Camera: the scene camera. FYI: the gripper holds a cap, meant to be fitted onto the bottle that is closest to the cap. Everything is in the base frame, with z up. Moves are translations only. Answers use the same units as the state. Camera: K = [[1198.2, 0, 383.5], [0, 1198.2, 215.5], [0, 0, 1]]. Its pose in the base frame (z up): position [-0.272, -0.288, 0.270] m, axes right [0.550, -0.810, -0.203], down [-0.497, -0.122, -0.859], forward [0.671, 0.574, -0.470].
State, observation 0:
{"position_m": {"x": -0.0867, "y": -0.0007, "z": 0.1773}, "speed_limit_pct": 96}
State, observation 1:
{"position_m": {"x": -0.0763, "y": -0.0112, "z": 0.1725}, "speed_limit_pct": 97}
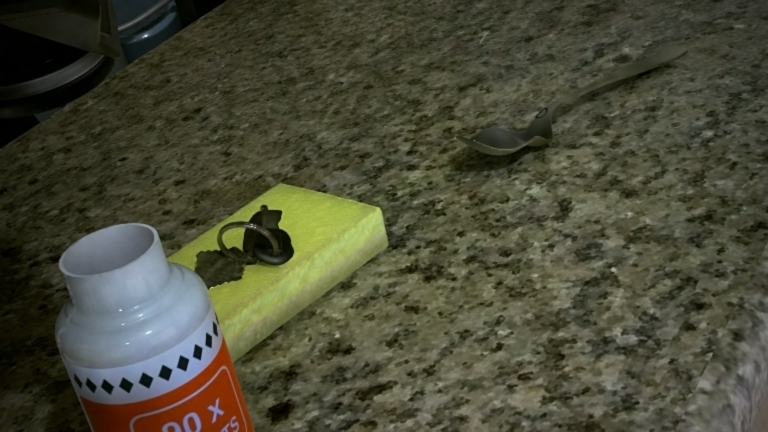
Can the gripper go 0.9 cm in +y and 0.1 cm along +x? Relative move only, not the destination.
{"x": 0.0010, "y": 0.0090, "z": 0.0000}
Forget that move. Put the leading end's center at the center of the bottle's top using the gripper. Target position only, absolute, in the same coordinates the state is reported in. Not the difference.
{"x": -0.0696, "y": -0.0017, "z": 0.1111}
